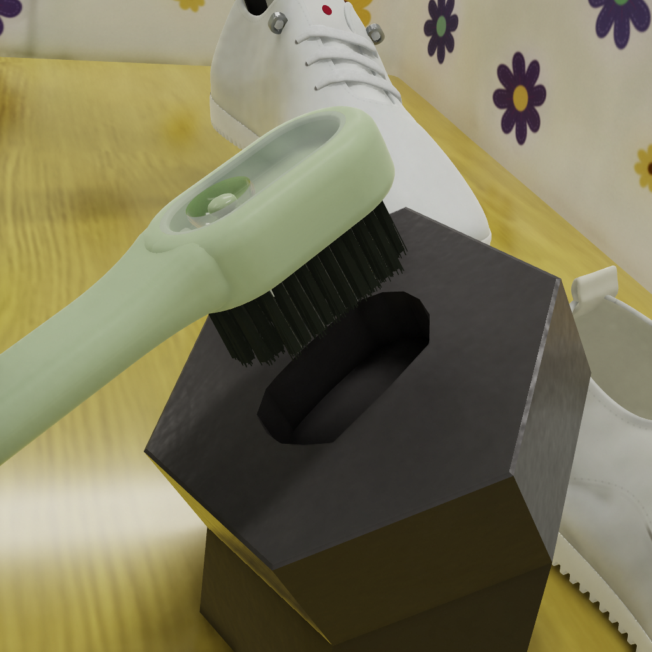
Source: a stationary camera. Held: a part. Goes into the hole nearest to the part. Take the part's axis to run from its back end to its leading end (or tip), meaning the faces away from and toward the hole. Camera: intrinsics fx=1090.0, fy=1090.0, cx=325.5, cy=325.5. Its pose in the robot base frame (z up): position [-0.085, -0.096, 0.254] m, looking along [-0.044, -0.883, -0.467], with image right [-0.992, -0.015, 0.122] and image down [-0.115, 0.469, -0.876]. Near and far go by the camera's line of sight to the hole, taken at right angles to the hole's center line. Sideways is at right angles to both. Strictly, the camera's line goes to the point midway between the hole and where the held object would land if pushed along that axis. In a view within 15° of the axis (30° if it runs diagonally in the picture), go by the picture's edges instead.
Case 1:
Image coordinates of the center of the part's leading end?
[322, 303]

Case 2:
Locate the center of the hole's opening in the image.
[346, 365]

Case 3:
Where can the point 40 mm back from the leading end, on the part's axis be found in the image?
[254, 173]

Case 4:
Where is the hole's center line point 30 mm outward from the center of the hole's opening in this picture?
[305, 294]

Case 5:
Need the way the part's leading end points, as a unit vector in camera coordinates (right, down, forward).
[0.41, 0.78, 0.48]

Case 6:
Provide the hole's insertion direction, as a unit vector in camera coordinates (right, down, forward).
[0.36, 0.64, 0.68]

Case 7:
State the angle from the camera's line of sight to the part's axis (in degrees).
62.3°

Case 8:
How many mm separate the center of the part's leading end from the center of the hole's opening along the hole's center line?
28 mm

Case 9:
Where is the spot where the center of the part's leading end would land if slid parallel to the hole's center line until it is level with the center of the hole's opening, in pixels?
[358, 369]

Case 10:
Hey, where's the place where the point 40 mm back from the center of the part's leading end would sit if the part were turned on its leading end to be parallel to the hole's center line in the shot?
[260, 192]

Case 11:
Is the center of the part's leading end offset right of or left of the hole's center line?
Right

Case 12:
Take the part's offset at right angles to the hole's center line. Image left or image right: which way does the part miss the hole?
Image right

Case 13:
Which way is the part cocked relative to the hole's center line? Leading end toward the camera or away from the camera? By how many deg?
Toward, 13.7°

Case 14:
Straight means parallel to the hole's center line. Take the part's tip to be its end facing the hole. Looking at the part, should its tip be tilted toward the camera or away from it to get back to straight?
away

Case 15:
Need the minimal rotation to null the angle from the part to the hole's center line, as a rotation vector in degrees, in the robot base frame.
[-12, -2, 7]

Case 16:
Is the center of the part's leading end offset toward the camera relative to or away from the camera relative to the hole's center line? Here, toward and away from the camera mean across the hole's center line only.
Toward

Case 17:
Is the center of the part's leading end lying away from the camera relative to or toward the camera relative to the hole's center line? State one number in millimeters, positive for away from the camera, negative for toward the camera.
-4

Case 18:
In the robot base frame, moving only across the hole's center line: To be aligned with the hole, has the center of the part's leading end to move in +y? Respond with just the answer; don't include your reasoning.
No

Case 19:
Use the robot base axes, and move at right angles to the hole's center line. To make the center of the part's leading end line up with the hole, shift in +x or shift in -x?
+x

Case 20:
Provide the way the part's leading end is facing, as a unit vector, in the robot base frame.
[-0.51, -0.07, -0.86]
